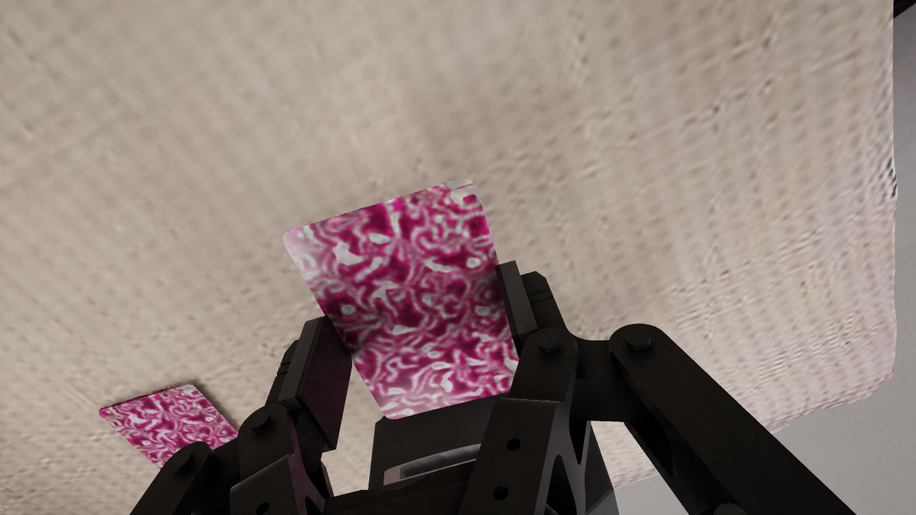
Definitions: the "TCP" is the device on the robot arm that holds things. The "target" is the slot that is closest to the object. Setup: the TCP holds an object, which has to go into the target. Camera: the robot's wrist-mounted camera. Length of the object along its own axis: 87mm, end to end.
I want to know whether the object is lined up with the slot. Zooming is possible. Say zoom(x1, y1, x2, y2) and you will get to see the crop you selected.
zoom(300, 85, 730, 515)
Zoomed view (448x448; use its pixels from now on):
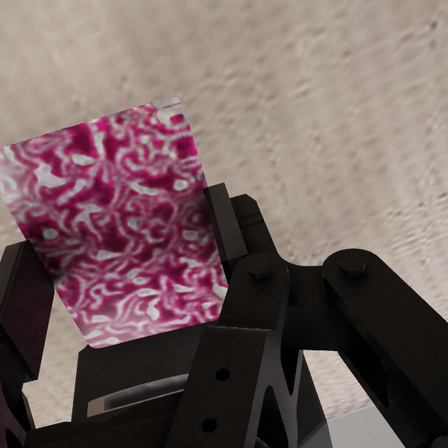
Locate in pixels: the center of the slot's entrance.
(184, 381)
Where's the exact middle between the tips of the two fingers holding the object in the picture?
(124, 242)
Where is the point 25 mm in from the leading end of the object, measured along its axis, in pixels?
(146, 284)
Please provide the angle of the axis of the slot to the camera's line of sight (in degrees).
36.6
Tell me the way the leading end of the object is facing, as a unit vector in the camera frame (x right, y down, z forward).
[0.29, 0.80, 0.53]
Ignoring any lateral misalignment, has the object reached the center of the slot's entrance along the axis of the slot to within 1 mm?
no
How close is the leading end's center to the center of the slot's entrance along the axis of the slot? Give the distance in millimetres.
21.9 mm
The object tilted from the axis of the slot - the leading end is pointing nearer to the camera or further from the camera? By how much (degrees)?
0.2 degrees nearer
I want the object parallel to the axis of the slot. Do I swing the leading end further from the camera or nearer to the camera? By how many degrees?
0.2 degrees further
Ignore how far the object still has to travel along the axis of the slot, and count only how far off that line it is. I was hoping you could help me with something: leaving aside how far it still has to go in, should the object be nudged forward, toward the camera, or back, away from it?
forward
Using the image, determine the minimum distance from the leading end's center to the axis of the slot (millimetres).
6.1
